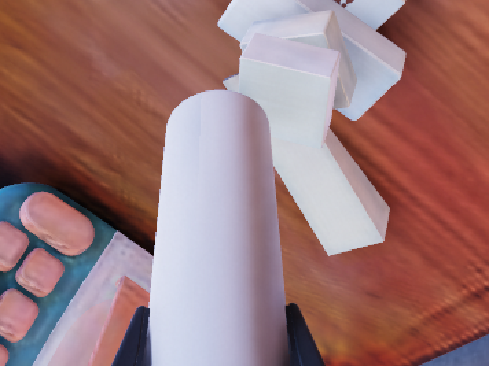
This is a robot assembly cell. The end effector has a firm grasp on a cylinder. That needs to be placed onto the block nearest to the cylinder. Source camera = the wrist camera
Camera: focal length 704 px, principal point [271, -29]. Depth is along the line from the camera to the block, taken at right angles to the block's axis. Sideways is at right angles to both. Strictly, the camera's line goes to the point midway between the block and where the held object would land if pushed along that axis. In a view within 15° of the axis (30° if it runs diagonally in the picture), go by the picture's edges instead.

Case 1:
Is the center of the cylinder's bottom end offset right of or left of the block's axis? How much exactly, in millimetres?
14 mm left

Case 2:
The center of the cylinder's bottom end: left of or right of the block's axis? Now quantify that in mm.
14 mm left

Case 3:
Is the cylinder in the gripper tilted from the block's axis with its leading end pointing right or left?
Left
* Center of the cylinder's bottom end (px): [218, 128]
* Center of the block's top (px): [281, 104]
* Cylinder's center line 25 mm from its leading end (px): [219, 194]
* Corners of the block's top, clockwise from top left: [239, 56], [331, 78], [321, 151], [235, 128]
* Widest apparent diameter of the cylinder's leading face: 103 px
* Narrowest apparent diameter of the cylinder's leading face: 78 px
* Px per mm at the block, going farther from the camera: 2.4
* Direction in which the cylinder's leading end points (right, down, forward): [-0.08, -0.49, 0.87]
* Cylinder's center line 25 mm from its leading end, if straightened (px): [185, 191]
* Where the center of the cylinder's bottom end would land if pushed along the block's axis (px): [239, 88]
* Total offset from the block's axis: 14 mm
